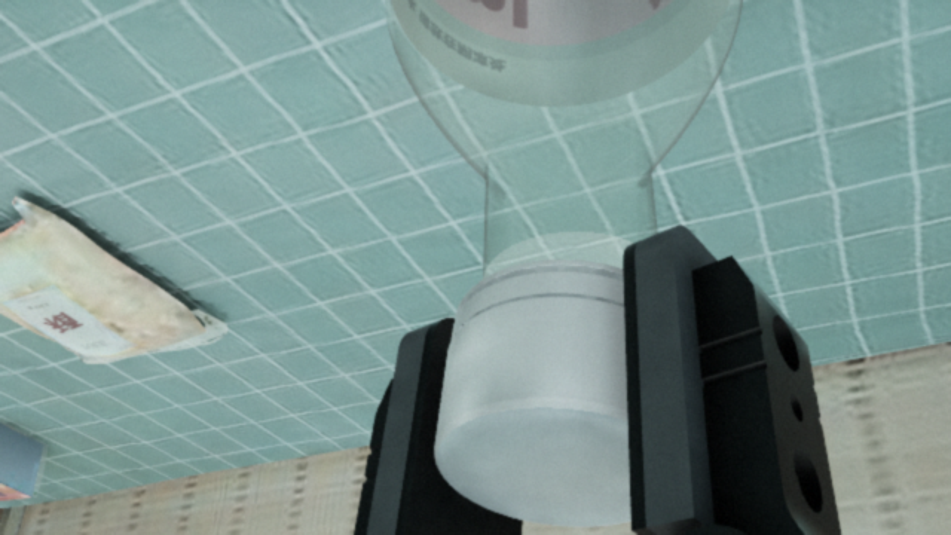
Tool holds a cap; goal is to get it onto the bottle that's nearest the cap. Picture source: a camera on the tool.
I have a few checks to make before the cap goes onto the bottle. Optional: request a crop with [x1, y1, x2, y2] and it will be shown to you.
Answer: [330, 15, 850, 535]
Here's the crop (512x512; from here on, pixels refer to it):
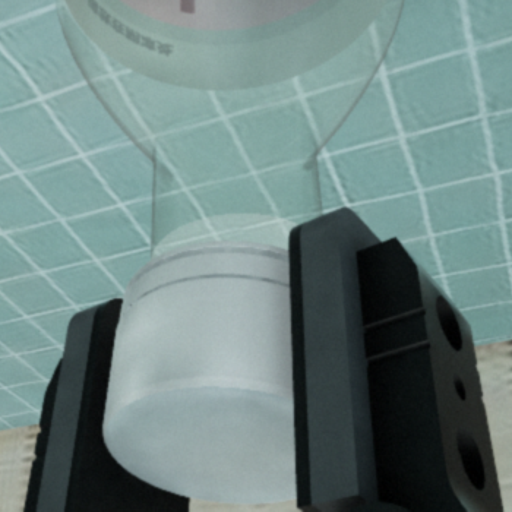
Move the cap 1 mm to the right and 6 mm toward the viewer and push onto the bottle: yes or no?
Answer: No. That move goes the wrong way. Tilt the cap's back end 4° to the right and 6° away from the viewer, pivoting on its leading end. Move the cap 1 mm to the right and 6 mm away from the viewer. Then push it straight on.
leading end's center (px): (235, 312)
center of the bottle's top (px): (238, 264)
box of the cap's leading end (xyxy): [123, 239, 351, 373]
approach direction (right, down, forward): [0.03, -0.83, 0.55]
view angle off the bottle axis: 58°
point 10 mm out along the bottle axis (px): (240, 323)
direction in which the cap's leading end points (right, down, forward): [0.12, -0.77, 0.63]
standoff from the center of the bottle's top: 11 mm
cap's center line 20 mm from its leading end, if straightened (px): (240, 454)
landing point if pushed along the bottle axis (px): (233, 243)
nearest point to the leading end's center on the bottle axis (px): (240, 332)
